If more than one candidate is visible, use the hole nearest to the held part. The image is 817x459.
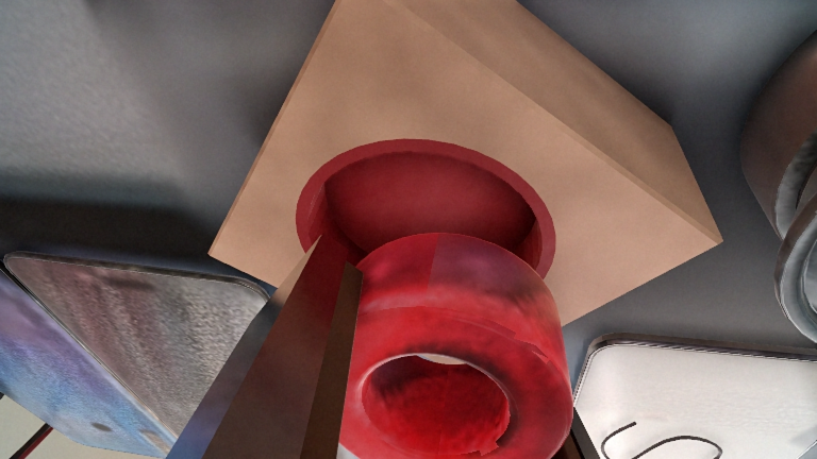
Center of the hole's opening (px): [421, 247]
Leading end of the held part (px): [446, 322]
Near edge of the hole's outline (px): [430, 152]
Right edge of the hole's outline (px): [538, 263]
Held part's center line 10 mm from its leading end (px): [438, 376]
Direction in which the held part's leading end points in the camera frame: [0.16, -0.51, 0.84]
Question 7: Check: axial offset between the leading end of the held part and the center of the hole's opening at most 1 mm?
No
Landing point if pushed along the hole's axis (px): [450, 277]
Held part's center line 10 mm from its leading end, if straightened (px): [439, 387]
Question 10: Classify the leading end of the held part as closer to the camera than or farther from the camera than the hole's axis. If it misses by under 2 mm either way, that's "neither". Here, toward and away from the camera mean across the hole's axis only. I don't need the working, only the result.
Farther
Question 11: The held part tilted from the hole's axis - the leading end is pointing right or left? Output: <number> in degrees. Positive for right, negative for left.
2
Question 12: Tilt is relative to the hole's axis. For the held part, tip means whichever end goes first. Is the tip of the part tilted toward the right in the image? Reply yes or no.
yes
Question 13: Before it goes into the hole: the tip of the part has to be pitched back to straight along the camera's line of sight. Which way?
Toward the lens
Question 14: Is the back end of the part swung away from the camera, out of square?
No
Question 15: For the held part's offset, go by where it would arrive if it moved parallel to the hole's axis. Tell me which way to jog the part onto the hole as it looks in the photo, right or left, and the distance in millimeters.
Left, 5.0 millimeters
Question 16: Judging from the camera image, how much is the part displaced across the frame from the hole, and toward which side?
5.0 mm toward the right
